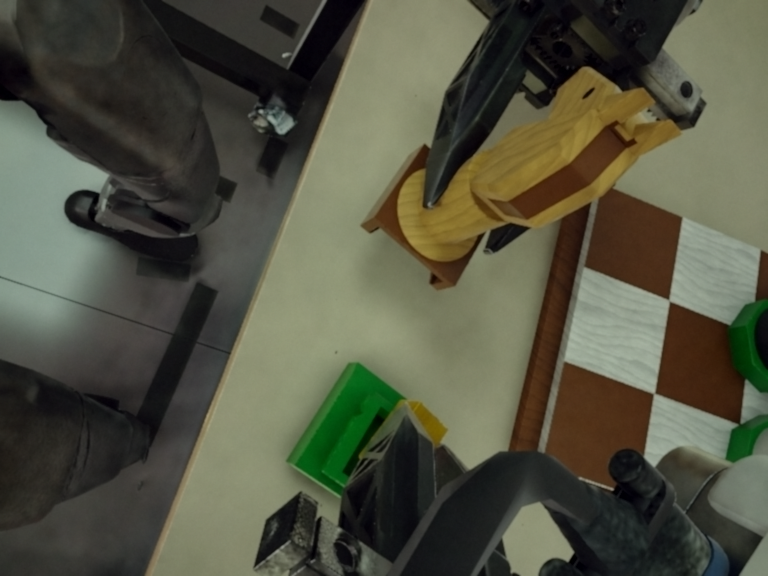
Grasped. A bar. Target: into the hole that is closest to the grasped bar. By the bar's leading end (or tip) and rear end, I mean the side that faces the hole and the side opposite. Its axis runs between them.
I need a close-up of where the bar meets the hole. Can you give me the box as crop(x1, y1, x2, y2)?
crop(290, 330, 500, 540)
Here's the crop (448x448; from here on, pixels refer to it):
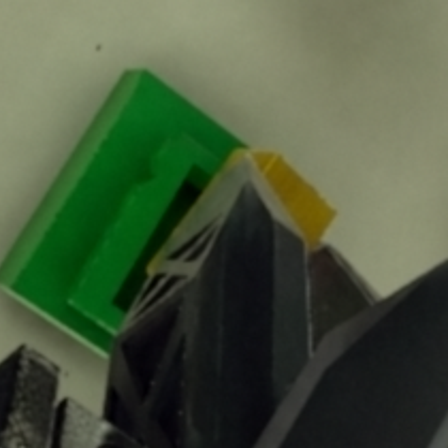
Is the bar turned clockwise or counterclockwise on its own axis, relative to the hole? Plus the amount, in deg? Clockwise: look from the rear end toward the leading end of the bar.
clockwise, 7.6 deg
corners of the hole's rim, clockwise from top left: (193, 161), (267, 215), (188, 357), (109, 303)
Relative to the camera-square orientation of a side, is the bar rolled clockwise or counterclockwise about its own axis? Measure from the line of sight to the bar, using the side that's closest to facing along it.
clockwise
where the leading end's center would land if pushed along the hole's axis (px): (202, 232)
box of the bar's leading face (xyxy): [142, 145, 296, 331]
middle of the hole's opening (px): (191, 257)
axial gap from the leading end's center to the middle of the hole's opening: 8 mm
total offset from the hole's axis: 5 mm
